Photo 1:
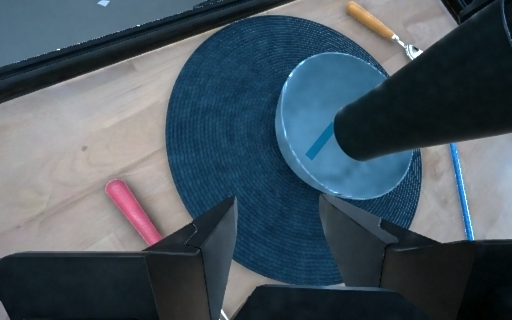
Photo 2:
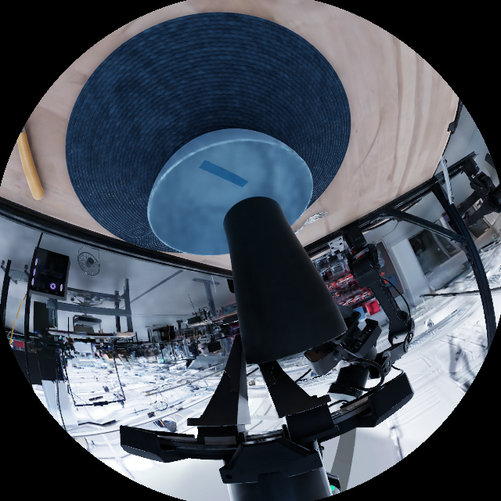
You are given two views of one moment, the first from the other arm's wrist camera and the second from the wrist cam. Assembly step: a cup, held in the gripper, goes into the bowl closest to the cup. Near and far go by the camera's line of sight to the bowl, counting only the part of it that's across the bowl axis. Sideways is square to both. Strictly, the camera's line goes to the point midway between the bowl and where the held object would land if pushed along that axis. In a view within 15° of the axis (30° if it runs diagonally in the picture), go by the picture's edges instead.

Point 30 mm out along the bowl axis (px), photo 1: (374, 108)
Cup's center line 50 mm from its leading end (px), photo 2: (267, 259)
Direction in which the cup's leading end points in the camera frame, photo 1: [-0.40, 0.23, 0.89]
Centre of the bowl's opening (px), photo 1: (352, 120)
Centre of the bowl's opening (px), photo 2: (235, 215)
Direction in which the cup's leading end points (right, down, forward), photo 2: [-0.25, -0.81, 0.52]
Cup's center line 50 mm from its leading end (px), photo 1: (401, 114)
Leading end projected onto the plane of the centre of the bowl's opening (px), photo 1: (351, 135)
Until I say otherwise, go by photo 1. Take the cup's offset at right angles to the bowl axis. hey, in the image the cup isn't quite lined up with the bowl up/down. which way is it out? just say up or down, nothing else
down
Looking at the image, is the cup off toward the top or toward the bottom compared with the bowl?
It's off toward the bottom of the image.
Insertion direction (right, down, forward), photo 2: [-0.27, -0.87, 0.41]
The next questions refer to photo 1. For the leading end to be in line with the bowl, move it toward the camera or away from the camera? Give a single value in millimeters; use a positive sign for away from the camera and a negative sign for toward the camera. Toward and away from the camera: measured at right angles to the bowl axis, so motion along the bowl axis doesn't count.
11
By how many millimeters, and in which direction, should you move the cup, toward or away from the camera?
11 mm away from the camera
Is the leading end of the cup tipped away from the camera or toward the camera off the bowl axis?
Toward
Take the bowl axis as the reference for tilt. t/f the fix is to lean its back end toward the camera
true
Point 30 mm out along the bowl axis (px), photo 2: (242, 241)
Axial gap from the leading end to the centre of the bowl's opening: 5 mm
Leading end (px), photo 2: (252, 218)
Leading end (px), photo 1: (354, 133)
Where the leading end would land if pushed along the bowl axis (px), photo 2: (251, 214)
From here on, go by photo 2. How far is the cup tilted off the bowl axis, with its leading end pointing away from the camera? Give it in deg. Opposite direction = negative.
7.2
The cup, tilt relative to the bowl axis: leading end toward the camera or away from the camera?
Away
